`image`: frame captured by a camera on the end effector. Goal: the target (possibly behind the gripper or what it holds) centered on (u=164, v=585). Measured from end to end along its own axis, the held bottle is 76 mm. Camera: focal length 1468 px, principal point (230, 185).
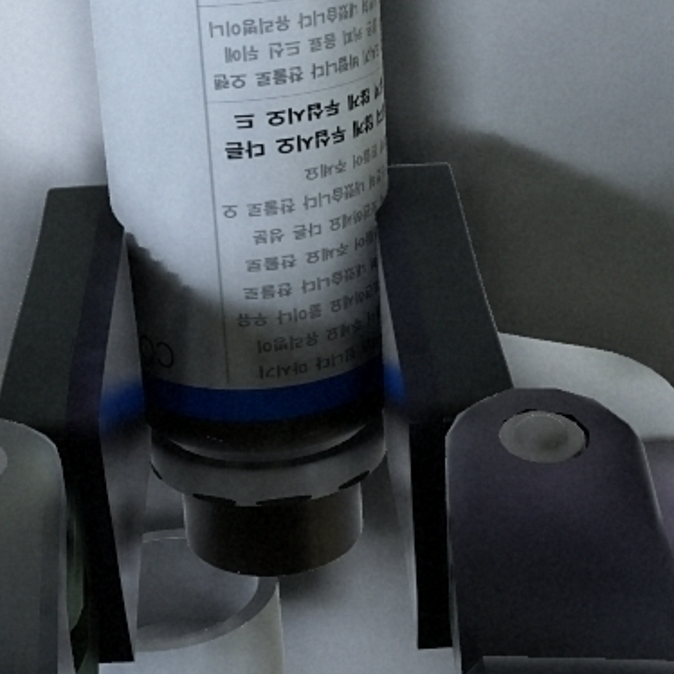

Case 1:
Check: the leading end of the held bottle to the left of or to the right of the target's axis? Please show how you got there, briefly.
Leading end at (274, 531), target at (164, 585)
Gap along the axis ≈ 5.6 mm
Pushed straight in, it lands at (280, 584)
Its miss has a component of 114.7 px right
Scale that way ≈ 10.58 px/mm
Offset = 114.7 / 10.58 = 10.8 mm
=> Right

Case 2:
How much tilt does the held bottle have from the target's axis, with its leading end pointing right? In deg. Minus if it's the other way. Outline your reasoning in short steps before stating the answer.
Leading end at (274, 531)
30 mm back along its center line: (251, 224)
If it were straight, that would be at (242, 224)
The difference has a component of 8.9 px right
At about 11.46 px/mm, that's 8.9 / 11.46 = 0.8 mm
Its tail end leans asin(0.8 / 30) = 2° that way, so its leading end points left
=> -2

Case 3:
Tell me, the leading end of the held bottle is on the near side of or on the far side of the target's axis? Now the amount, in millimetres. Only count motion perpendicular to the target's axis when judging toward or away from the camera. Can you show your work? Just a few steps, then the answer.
Leading end at (274, 531), target at (164, 585)
Gap along the axis ≈ 5.6 mm
Pushed straight in, it lands at (280, 584)
Its miss has a component of 13.6 px to the near side
Scale that way ≈ 5.65 px/mm
Offset = 13.6 / 5.65 = 2.4 mm
=> Near side, 2.4 mm

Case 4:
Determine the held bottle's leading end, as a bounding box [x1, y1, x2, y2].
[186, 488, 362, 578]

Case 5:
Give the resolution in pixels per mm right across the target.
10.5

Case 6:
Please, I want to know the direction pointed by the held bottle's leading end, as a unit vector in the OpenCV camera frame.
[0.08, 0.96, 0.28]
